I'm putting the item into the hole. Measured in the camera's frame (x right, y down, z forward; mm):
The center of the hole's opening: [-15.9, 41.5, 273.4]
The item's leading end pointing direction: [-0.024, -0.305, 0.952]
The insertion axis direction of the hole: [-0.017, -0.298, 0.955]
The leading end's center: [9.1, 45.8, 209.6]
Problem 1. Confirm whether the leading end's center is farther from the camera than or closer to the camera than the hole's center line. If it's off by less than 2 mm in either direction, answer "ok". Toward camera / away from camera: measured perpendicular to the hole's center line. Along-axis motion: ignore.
closer

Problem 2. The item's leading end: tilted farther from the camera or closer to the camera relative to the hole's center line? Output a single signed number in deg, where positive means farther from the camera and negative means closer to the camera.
0

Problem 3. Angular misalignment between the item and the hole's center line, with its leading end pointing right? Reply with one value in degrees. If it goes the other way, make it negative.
0

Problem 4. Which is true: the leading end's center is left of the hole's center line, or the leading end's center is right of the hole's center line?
right
